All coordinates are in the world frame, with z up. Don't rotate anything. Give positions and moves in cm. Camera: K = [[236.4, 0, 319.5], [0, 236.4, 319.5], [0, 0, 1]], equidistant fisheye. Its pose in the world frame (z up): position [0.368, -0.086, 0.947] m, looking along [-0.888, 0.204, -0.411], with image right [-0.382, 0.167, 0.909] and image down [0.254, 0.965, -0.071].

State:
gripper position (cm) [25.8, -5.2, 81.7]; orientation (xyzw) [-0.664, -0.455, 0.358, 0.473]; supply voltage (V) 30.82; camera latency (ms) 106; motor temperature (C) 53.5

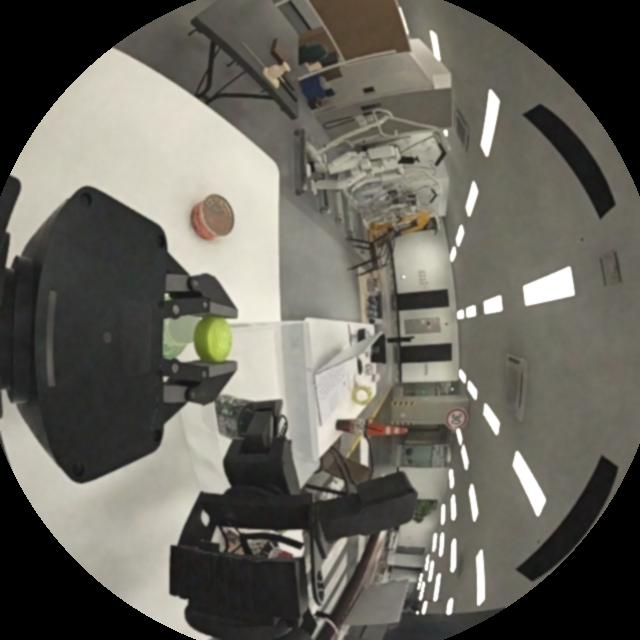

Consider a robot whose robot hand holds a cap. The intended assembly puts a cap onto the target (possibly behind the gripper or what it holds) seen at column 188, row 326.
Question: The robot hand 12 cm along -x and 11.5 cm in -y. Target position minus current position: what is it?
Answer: [-12.0, -11.5, 0.0]

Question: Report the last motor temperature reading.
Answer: 53.5 C
